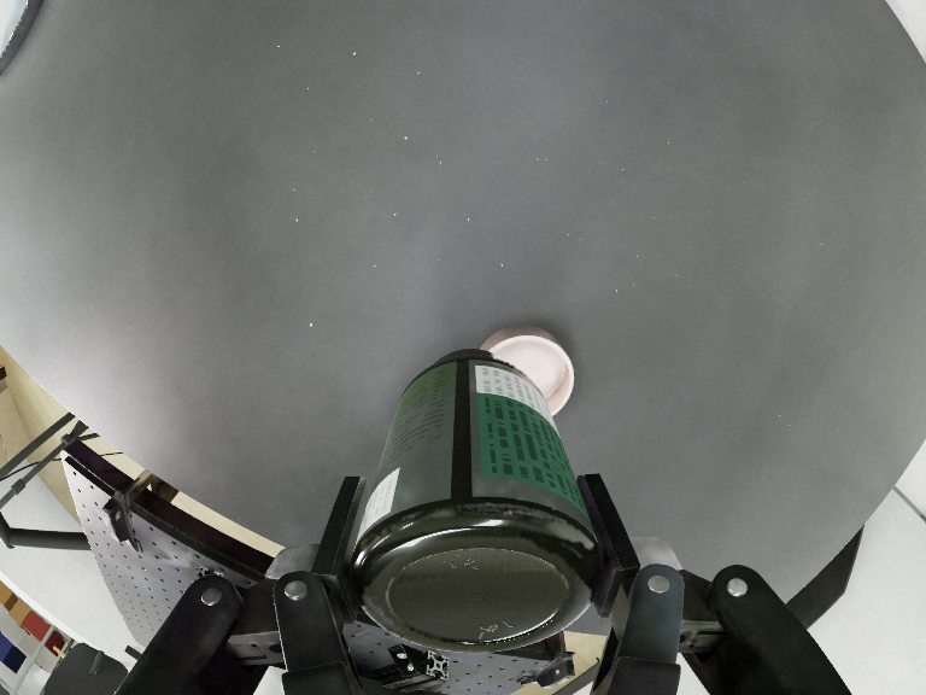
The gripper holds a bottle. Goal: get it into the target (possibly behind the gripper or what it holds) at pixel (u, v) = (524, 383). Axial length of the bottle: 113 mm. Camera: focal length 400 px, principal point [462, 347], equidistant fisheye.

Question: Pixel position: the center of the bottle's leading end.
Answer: [471, 395]
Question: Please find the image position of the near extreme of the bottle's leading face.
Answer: [462, 349]
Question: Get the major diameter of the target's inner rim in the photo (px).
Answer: 92
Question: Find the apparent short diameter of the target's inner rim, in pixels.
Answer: 81
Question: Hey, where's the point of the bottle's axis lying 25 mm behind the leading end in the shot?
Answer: [472, 422]
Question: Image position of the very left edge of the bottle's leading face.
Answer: [422, 402]
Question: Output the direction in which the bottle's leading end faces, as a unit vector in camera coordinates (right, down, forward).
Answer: [0.00, -0.35, 0.94]
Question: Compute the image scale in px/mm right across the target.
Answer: 1.9
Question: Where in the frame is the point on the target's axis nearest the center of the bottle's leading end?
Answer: [529, 401]
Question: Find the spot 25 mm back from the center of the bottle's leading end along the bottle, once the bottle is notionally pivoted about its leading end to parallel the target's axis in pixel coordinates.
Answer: [471, 424]
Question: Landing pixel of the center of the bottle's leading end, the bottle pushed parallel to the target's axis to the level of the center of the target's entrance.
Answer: [470, 377]
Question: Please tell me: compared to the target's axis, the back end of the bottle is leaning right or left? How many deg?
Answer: 1° right
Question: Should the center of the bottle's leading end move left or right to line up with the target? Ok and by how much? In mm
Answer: 27.1 mm right
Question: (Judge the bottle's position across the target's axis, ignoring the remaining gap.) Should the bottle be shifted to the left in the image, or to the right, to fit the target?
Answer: It should be shifted to the right.
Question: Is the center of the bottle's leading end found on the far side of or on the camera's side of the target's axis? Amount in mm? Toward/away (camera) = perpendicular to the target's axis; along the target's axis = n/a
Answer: 7.9 mm to the camera's side
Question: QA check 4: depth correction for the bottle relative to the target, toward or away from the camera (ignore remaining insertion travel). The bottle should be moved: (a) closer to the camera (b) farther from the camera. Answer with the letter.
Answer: b
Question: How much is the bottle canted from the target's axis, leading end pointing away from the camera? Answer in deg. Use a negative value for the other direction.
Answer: 2
